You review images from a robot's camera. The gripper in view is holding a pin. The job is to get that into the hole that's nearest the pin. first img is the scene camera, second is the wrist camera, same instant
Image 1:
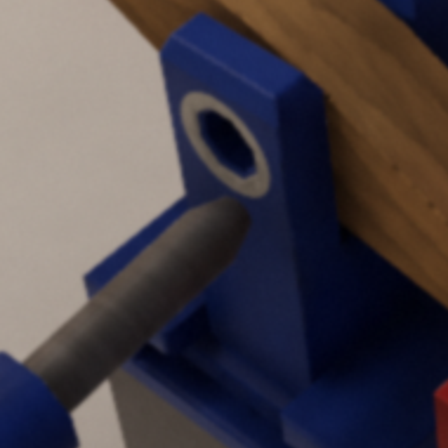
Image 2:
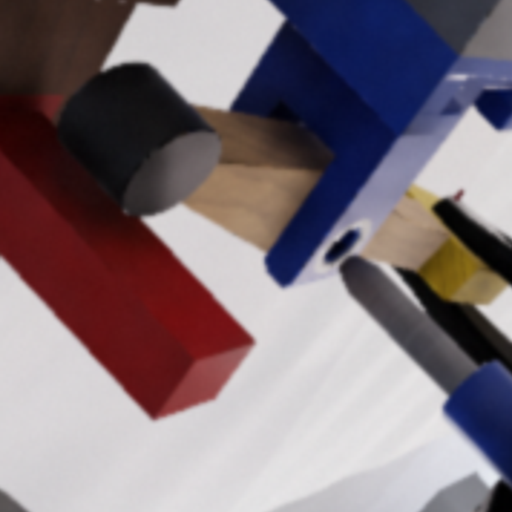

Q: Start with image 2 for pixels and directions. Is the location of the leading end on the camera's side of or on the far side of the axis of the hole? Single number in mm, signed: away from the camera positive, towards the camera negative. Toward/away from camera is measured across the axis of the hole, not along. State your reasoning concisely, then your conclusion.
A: Image 2: leading end at (346, 262), hole at (342, 246)
Image 1: leading end at (238, 210), hole at (225, 144)
Let g be the gap along the axis, d the offset away from image 2's camera, and s the offset to the right in image 2
s ≈ -1.6 mm
In image 2 it looks 2.6 mm out along the axis: 0.95 g + 0.32 d = 2.6
In image 1 it looks 7.0 mm across the axis (down is positive): -0.99 d + 0.16 s = 7.0
Solving: g = 5.2 mm, d = -7.3 mm
Answer: -7.3
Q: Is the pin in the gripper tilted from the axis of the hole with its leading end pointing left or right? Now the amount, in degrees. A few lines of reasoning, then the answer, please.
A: Leading end at (346, 262)
30 mm back along its center line: (453, 371)
If it were straight, that would be at (455, 372)
The difference has a component of 0.6 px left
At about 5.25 px/mm, that's 0.6 / 5.25 = 0.1 mm
Its tail end leans asin(0.1 / 30) = 0° that way
Answer: 0°
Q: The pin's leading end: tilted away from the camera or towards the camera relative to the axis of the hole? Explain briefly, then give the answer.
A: If it were straight, the pin would be seen about 72° from end-on
It's seen about 69° from end-on
Its tail end leans 72 - 69 = 3° towards the camera, so its leading end points away from the camera
Answer: away
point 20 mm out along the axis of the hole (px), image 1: (102, 243)
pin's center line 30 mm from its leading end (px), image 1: (59, 375)
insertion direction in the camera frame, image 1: [0.75, -0.61, 0.28]
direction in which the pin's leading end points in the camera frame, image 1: [0.71, -0.65, 0.29]
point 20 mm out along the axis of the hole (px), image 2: (412, 317)
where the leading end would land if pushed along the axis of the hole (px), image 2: (327, 242)
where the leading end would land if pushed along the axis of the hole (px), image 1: (270, 184)
